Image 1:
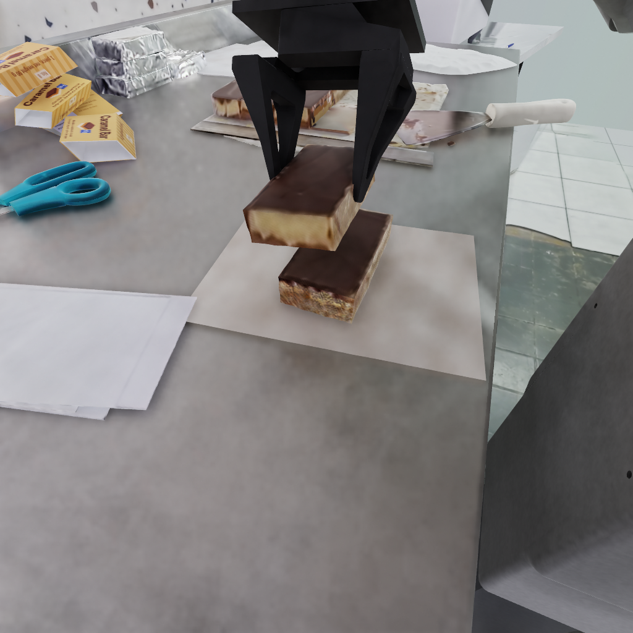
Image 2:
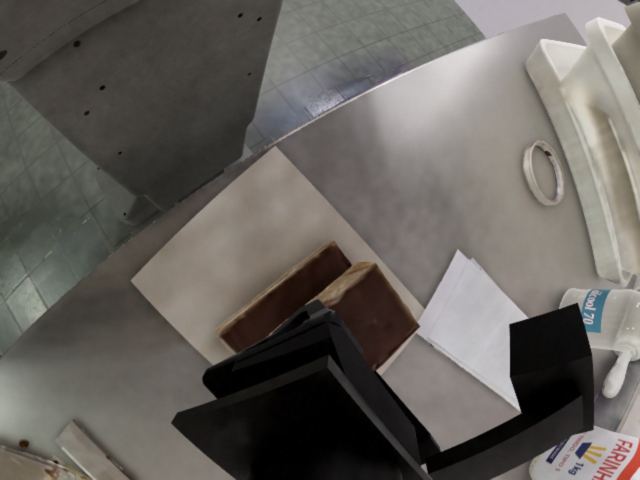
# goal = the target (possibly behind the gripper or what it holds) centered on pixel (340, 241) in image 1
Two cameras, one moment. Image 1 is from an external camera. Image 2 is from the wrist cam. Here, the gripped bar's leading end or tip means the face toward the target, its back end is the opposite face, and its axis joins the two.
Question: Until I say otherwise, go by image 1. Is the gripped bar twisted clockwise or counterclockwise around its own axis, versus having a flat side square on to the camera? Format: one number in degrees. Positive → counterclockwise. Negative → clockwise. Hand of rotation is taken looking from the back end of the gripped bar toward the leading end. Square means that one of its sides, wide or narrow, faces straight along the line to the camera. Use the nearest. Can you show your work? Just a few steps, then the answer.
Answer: Across its leading end, its midline runs from (283, 204) to (357, 212)
Square to the camera, that would run from (279, 213) to (359, 202)
So it's rolled about 25° clockwise
=> -25

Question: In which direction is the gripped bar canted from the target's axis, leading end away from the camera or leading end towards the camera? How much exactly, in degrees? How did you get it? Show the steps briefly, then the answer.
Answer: Leading end at (319, 207)
20 mm back along its center line: (315, 180)
If it were straight, that would be at (319, 180)
The difference has a component of 0.0 px away from the camera
At about 0.7 px/mm, that's 0.0 / 0.7 = 0.0 mm
Its back end leans asin(0.0 / 20) = 0° that way
=> 0°

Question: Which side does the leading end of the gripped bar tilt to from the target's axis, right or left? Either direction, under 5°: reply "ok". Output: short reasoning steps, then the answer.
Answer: Leading end at (319, 207)
20 mm back along its center line: (315, 180)
If it were straight, that would be at (319, 180)
The difference has a component of 3.6 px left
At about 1.5 px/mm, that's 3.6 / 1.5 = 2.4 mm
Its back end leans asin(2.4 / 20) = 7° that way, so its leading end points right
=> right
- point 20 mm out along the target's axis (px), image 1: (342, 218)
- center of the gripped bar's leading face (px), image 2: (328, 338)
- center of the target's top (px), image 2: (299, 317)
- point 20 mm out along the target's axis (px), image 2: (306, 321)
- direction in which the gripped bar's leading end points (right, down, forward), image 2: [-0.37, 0.02, 0.93]
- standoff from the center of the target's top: 26.7 mm
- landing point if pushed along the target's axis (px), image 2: (317, 330)
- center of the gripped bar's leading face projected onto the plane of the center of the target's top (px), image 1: (318, 239)
